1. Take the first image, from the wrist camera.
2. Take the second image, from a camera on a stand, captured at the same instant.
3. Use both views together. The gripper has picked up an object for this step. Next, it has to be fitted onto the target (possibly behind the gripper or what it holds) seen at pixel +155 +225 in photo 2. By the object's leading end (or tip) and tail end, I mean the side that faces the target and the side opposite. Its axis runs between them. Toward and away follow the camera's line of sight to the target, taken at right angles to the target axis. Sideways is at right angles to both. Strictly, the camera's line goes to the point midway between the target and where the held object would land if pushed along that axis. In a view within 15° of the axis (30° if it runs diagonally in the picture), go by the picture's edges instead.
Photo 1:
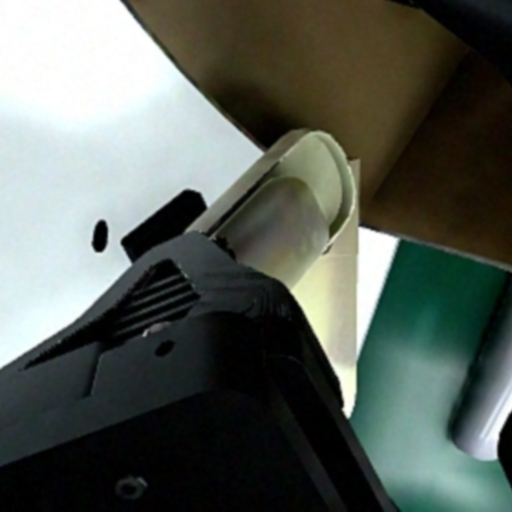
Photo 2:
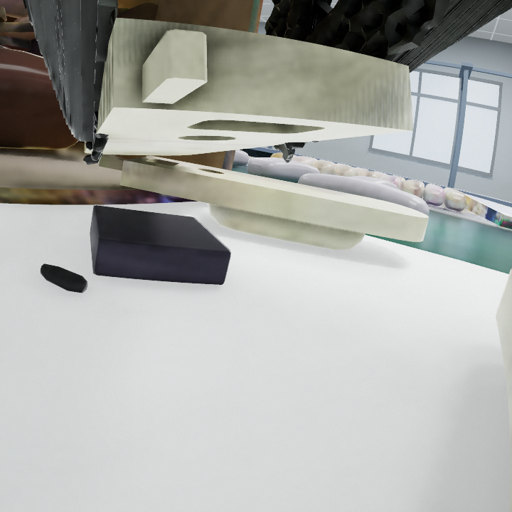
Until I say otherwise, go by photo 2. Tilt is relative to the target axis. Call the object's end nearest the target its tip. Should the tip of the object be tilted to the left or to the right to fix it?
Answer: The tip should be tilted to the left.

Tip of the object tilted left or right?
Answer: Right

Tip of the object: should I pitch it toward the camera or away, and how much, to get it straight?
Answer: Away, 6.2°

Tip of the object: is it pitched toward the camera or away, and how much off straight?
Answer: Toward, 6.2°

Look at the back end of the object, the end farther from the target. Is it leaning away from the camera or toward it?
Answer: Away

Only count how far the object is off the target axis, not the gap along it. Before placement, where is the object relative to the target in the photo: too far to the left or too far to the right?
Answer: It's too far to the right.

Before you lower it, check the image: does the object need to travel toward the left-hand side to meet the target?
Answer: Yes

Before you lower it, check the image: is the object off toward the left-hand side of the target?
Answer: No
